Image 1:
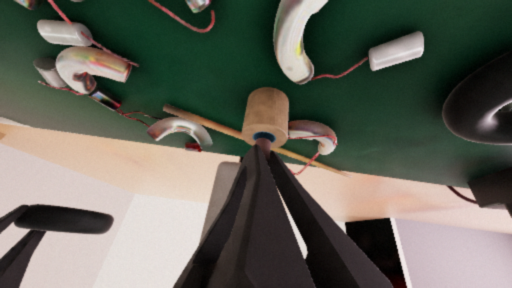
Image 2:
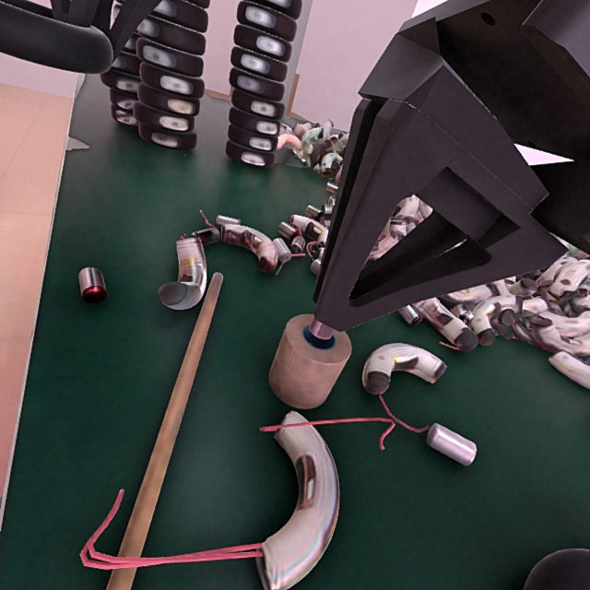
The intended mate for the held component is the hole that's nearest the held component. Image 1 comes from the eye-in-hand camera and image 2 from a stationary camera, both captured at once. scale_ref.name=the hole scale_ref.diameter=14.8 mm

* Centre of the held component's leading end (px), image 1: (263, 141)
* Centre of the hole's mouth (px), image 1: (264, 138)
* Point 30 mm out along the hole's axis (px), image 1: (259, 180)
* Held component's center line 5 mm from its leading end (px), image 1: (262, 147)
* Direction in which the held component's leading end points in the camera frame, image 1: [0.15, -0.82, 0.55]
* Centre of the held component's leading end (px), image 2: (319, 332)
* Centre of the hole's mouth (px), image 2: (319, 336)
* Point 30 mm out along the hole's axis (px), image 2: (343, 283)
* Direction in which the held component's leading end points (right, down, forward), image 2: [-0.33, 0.80, 0.49]
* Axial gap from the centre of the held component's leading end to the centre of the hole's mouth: 2.7 mm
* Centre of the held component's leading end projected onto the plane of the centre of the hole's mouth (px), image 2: (317, 336)
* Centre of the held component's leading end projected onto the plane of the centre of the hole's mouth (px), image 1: (263, 138)

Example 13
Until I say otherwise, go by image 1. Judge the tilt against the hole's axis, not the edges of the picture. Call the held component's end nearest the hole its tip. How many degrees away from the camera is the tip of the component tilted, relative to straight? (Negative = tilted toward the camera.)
5°

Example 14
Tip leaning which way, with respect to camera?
Away from the camera.

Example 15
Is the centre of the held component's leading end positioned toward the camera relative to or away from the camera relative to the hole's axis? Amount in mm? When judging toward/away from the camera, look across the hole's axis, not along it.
Away, 0.5 mm

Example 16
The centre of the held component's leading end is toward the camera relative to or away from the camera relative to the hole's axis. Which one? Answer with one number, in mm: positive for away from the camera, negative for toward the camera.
0.5

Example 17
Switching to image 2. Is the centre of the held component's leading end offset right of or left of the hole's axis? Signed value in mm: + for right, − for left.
-0.5
